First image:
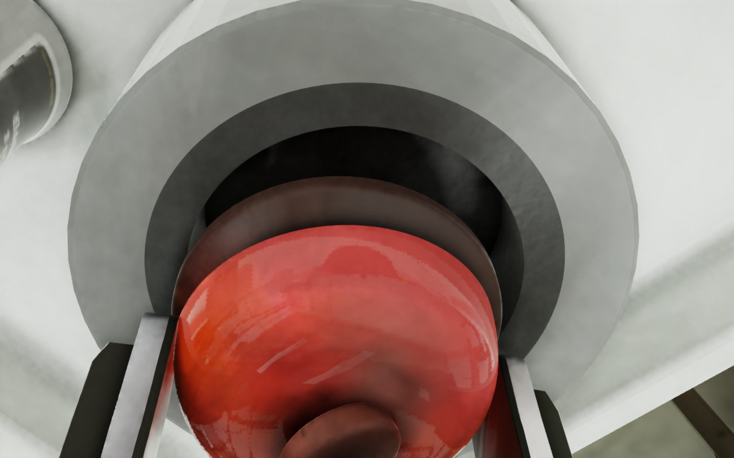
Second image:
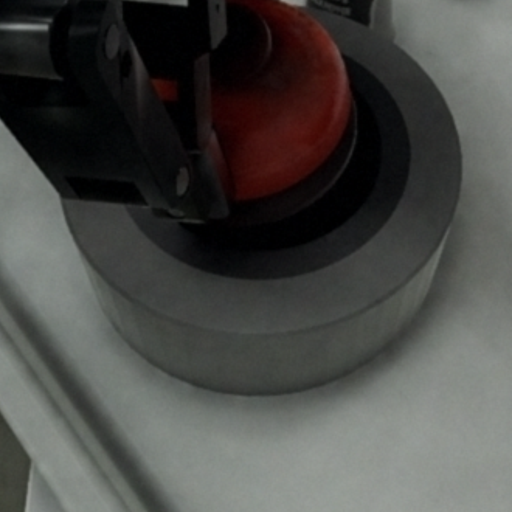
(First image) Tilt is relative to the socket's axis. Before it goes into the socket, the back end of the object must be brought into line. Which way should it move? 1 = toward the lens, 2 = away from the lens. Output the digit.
1

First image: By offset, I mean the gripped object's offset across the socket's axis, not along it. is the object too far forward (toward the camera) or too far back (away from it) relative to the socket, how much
too far back, 6.9 mm

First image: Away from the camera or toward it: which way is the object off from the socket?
away

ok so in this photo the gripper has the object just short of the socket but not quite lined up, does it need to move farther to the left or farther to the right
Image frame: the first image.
farther to the right

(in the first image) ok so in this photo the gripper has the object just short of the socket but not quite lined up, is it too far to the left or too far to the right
too far to the left

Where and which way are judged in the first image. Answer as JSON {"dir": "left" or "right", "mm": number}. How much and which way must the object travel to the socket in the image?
{"dir": "right", "mm": 4.2}
